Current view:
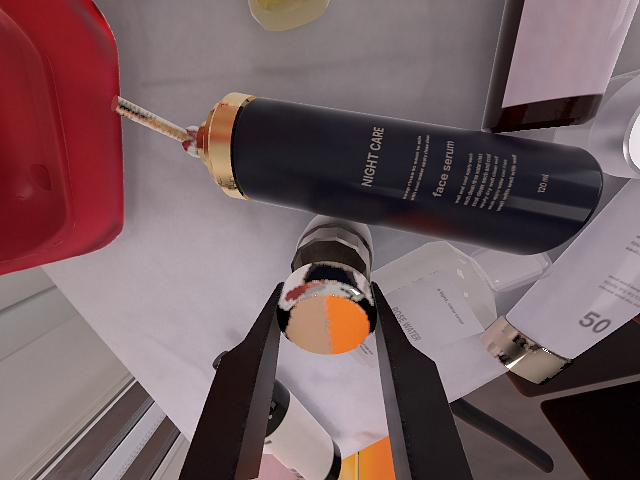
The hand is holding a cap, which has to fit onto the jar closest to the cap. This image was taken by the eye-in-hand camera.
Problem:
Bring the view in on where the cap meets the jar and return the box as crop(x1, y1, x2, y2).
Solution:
crop(270, 190, 420, 340)
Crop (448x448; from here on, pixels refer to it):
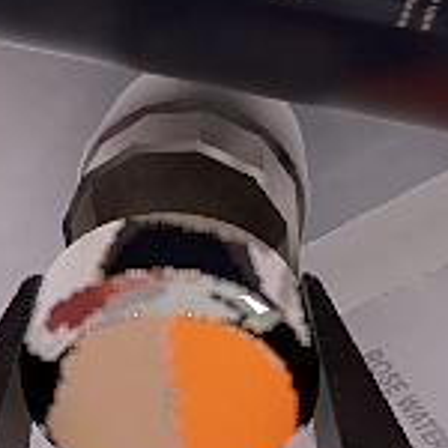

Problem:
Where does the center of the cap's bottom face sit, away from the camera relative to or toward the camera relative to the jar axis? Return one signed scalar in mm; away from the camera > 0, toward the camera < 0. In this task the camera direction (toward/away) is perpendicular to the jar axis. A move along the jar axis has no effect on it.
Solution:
9.9

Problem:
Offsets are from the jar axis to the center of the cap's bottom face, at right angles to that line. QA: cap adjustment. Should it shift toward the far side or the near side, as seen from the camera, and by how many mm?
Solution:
Near side, 9.9 mm
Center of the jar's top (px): [178, 250]
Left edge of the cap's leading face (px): [36, 305]
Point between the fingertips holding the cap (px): [170, 281]
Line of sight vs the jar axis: 34°
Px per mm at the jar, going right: 6.7
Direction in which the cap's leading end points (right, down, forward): [0.05, -0.47, 0.88]
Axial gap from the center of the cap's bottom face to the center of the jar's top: 5.1 mm
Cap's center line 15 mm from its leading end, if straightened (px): [153, 403]
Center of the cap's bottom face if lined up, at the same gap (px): [173, 270]
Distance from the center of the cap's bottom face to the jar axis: 9.9 mm
